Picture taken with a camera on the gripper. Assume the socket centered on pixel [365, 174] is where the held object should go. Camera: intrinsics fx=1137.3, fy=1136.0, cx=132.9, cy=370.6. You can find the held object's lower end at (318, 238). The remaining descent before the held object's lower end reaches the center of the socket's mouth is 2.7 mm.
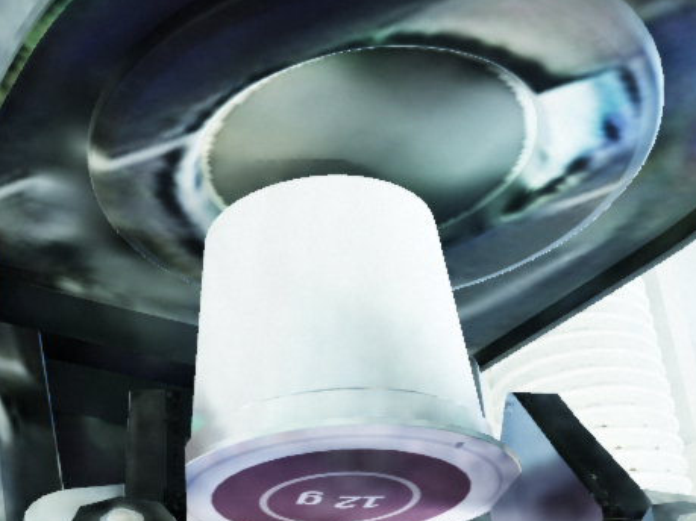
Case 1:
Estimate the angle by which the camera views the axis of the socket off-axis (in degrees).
54
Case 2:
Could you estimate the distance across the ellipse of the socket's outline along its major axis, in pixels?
368
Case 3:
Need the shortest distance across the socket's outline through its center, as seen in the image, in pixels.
213
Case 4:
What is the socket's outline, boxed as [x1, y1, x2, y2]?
[187, 50, 552, 269]
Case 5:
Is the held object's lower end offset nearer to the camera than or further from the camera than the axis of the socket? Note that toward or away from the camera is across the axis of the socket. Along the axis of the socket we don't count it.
Further
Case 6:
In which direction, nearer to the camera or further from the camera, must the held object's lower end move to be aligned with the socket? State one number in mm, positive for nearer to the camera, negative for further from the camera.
+11.8
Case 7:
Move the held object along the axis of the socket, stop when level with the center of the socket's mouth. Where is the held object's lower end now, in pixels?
(316, 224)
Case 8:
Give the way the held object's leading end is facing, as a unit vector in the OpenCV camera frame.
[0.00, -0.90, 0.44]
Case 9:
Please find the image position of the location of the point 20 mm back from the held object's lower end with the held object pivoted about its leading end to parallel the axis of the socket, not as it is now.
(327, 346)
